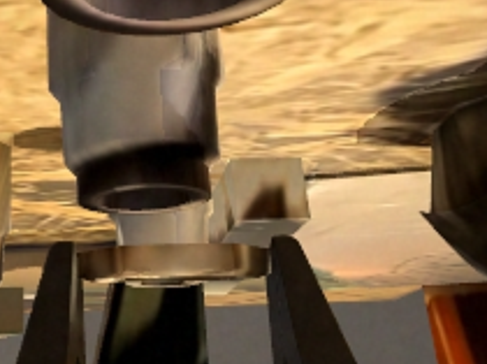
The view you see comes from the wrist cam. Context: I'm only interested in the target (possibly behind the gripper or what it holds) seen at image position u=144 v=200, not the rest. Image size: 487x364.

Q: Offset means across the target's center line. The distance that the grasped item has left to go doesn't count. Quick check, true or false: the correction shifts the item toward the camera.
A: False
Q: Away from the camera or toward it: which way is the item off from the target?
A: toward
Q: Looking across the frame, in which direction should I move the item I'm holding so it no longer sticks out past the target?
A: To the left.
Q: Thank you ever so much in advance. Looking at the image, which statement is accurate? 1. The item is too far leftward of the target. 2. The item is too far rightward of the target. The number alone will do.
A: 2
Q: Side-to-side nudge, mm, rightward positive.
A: -3.6 mm
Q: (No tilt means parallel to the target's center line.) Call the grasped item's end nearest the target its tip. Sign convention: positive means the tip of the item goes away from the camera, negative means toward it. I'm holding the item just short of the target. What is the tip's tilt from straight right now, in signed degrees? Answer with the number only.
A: -5
